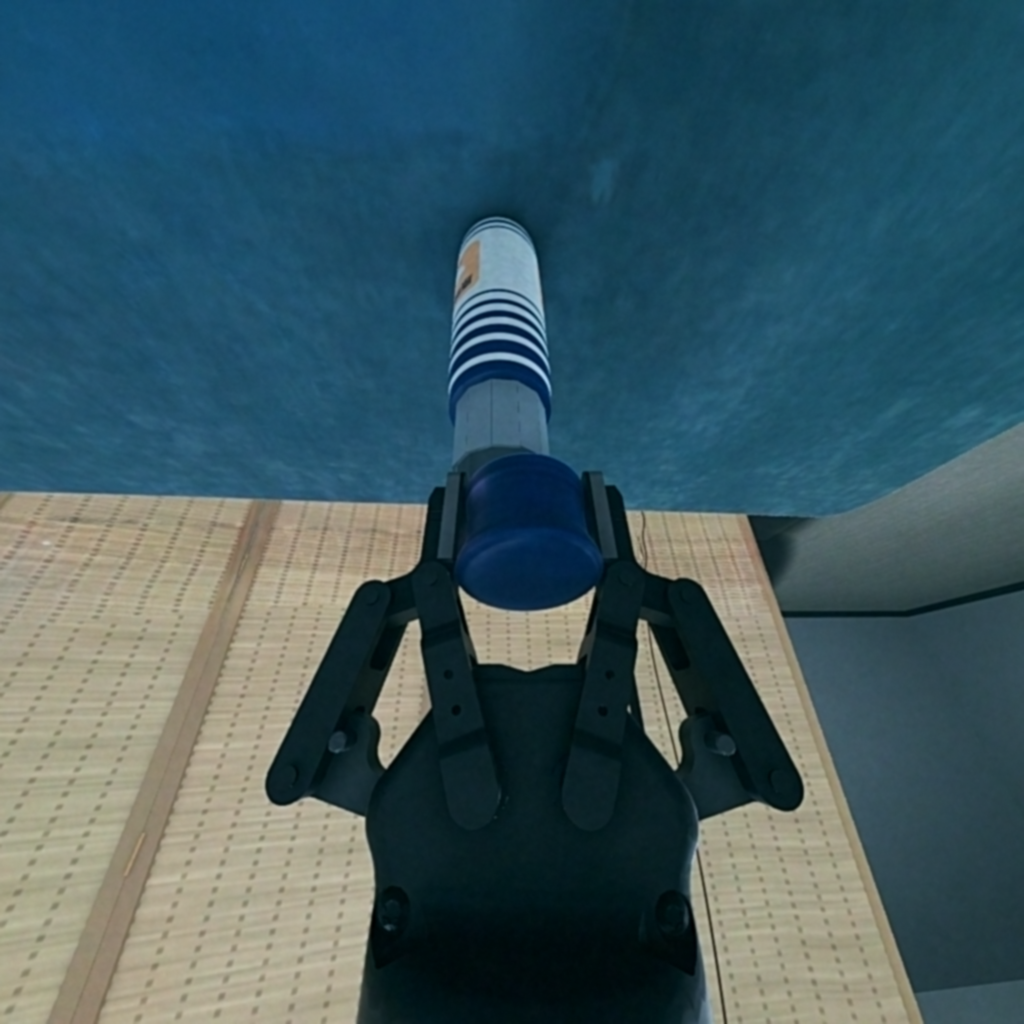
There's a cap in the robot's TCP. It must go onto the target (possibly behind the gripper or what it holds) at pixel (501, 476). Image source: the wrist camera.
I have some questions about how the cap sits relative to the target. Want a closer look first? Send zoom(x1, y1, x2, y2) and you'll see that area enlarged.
zoom(400, 400, 680, 680)
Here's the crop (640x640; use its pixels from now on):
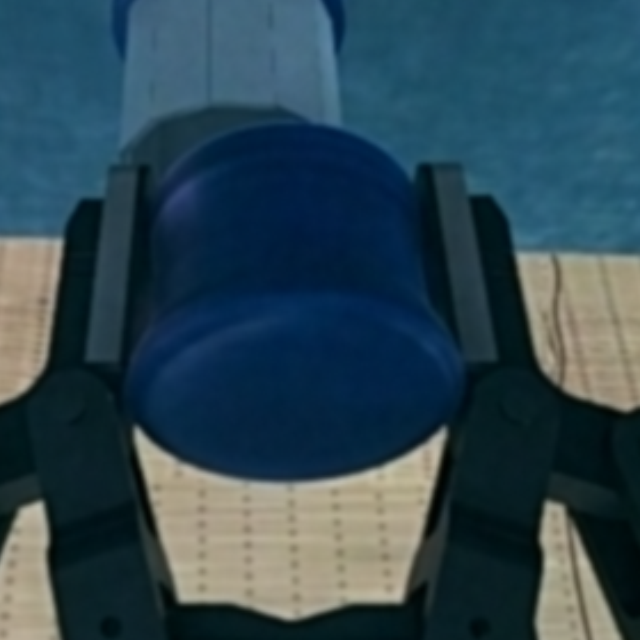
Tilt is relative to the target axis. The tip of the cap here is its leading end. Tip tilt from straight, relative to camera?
11° away from the camera.
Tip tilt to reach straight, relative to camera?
11° toward the camera.
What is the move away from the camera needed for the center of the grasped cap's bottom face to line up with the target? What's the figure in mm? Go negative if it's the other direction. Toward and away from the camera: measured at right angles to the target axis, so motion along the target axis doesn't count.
-2.3
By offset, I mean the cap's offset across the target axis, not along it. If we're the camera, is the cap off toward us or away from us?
away from us
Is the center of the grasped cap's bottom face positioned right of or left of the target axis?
right
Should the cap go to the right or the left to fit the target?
It should go to the left.
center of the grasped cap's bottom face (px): (283, 224)
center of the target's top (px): (231, 175)
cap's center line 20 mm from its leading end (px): (289, 315)
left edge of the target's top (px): (118, 179)
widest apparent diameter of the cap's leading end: 267 px
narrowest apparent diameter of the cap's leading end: 185 px
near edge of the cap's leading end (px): (283, 120)
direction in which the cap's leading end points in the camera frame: [-0.02, -0.75, 0.66]
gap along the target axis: 9.5 mm
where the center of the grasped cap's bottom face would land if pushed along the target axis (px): (281, 180)
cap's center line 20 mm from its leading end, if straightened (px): (289, 328)
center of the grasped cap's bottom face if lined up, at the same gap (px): (232, 219)
